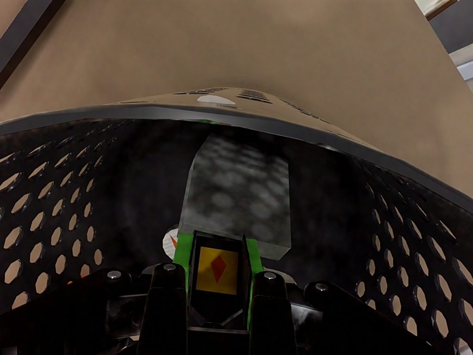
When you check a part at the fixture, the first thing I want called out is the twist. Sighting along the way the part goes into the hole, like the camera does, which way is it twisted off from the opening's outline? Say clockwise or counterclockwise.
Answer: counterclockwise
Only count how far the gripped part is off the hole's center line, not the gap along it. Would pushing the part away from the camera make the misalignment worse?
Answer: No
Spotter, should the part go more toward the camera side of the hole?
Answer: No
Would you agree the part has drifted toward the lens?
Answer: Yes
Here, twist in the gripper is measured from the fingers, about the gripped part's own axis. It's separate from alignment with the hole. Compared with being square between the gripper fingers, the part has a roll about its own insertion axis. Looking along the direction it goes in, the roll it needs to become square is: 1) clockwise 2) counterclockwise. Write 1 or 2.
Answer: 2
